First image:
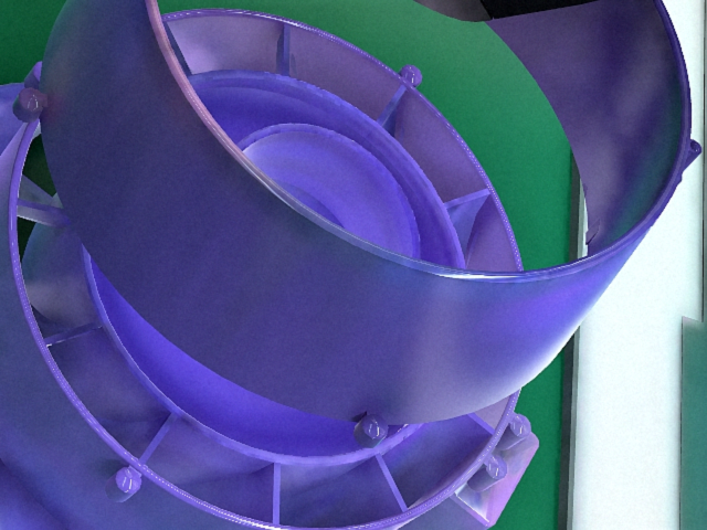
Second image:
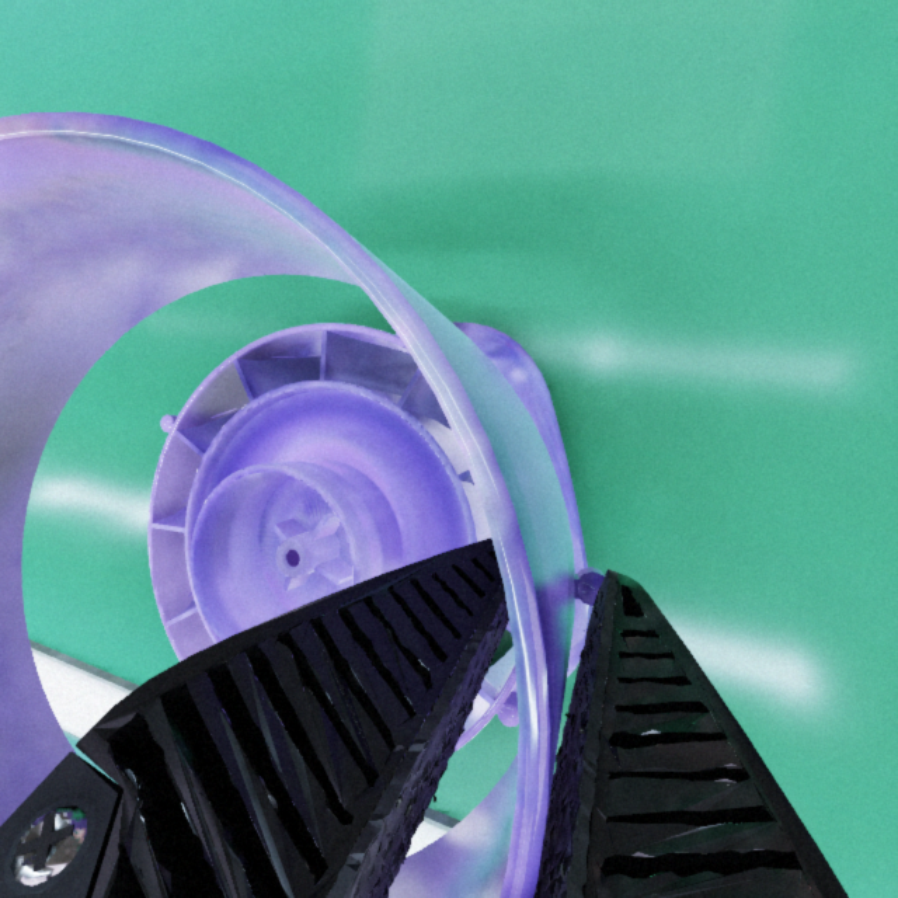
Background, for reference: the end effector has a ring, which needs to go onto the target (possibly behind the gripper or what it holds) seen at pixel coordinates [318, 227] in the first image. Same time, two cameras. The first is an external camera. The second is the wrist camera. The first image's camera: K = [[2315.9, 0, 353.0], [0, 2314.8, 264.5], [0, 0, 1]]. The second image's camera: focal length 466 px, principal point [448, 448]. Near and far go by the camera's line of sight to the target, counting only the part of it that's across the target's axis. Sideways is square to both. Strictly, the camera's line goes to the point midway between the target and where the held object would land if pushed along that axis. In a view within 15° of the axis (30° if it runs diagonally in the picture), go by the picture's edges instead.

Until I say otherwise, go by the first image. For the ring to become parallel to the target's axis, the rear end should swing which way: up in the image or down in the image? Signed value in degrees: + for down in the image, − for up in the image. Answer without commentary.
7

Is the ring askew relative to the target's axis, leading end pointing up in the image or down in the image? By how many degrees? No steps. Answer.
7° down
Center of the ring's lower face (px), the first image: [329, 155]
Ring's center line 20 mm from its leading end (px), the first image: [367, 102]
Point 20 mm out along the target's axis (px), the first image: [361, 188]
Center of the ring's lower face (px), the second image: [257, 568]
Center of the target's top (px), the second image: [267, 566]
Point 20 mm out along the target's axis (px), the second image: [198, 591]
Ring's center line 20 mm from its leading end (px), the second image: [183, 594]
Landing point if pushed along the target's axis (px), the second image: [300, 553]
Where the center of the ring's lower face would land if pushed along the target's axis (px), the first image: [300, 184]
